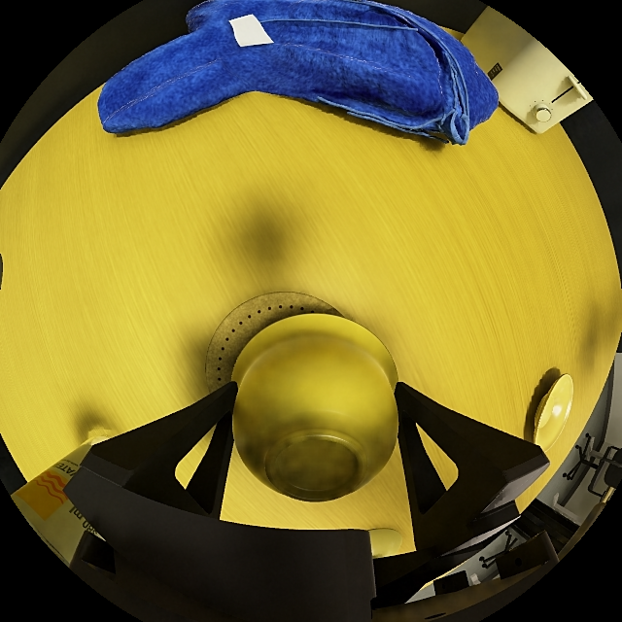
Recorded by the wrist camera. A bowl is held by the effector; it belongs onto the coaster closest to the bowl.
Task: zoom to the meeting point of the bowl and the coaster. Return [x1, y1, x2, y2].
[140, 180, 450, 490]
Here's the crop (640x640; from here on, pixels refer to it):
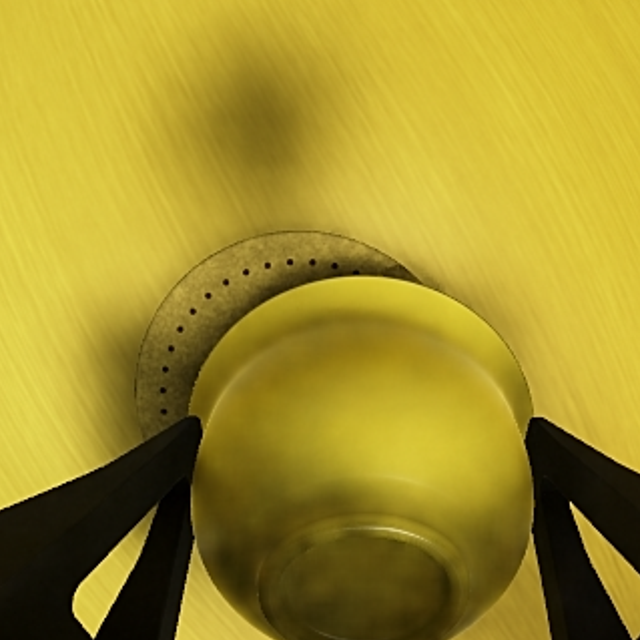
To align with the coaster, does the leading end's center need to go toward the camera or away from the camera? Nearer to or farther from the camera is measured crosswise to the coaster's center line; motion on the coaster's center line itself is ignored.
toward
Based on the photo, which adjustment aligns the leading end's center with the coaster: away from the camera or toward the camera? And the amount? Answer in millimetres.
toward, 12.8 mm
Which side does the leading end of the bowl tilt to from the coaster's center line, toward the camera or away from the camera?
toward
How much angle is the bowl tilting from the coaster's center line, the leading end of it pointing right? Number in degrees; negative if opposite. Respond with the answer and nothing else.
9.1
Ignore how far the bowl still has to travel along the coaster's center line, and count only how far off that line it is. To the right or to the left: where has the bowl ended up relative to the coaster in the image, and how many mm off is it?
To the right, 12.2 mm
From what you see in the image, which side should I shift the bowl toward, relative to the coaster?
The left
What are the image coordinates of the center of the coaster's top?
x=301, y=403
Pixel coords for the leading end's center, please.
x=361, y=450
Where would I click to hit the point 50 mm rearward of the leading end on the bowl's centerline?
x=361, y=577
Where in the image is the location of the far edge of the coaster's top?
x=342, y=546
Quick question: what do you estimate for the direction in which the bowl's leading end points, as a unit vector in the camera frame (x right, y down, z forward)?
[0.02, -0.10, 0.99]
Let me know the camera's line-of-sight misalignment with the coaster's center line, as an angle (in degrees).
14.4°
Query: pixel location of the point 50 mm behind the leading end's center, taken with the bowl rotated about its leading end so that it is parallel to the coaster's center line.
x=402, y=549
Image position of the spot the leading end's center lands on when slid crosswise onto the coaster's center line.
x=302, y=416
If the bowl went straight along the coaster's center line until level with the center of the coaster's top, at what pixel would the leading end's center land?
x=354, y=434
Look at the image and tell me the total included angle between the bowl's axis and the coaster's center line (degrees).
10.1°
